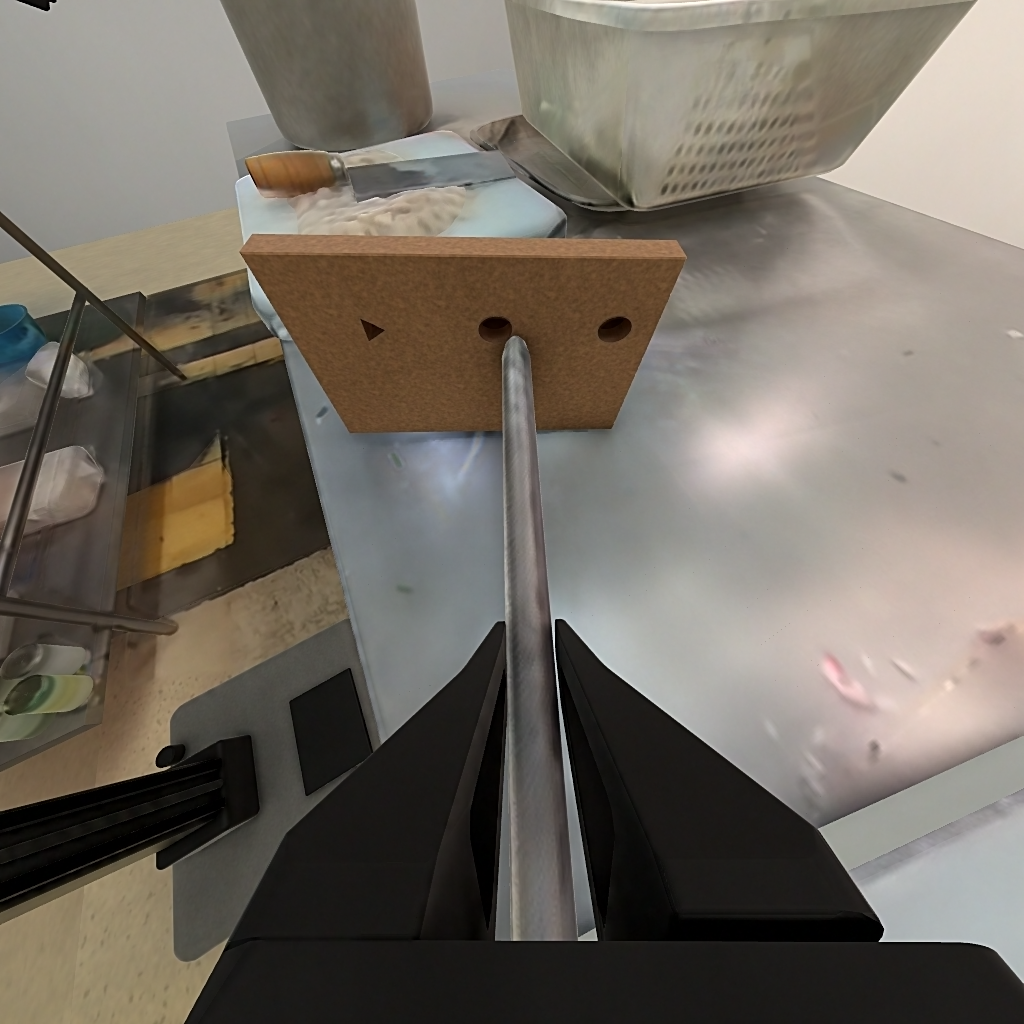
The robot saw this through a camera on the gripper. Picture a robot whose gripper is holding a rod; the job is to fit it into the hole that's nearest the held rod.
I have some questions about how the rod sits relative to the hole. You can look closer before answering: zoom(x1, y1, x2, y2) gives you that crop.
zoom(420, 280, 570, 430)
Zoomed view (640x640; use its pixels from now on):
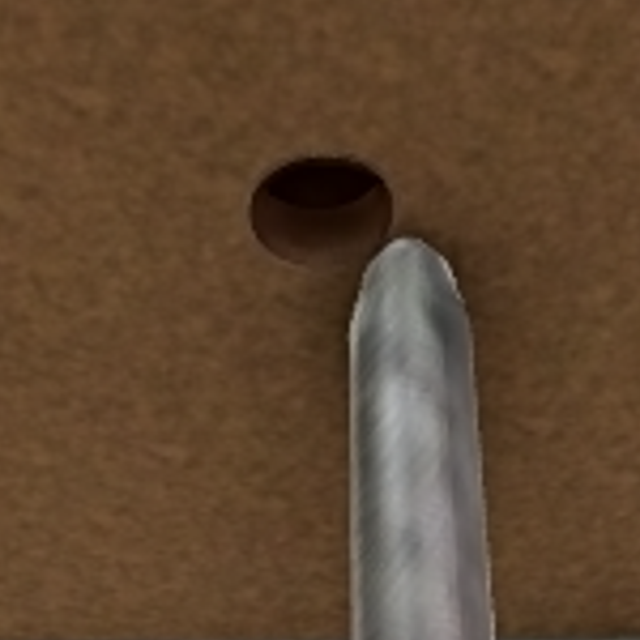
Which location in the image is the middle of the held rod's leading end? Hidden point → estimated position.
(406, 253)
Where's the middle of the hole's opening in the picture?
(321, 214)
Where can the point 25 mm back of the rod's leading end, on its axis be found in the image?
(414, 401)
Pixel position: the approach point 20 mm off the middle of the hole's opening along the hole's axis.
(326, 319)
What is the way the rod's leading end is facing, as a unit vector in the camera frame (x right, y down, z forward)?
[-0.03, -0.91, 0.40]
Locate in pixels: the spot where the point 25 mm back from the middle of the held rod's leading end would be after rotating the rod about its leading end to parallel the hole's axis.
(418, 387)
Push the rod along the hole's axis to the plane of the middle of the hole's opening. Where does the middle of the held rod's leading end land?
(405, 244)
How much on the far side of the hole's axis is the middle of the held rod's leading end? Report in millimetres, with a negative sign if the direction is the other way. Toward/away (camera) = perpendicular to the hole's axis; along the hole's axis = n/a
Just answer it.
4.6
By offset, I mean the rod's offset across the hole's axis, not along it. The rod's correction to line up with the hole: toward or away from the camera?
Toward
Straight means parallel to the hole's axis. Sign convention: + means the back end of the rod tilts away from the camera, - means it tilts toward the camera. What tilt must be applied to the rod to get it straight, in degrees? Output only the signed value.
-4
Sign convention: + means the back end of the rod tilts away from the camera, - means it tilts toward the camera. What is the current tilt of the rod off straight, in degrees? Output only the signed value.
+4
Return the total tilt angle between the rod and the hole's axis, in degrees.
4 degrees
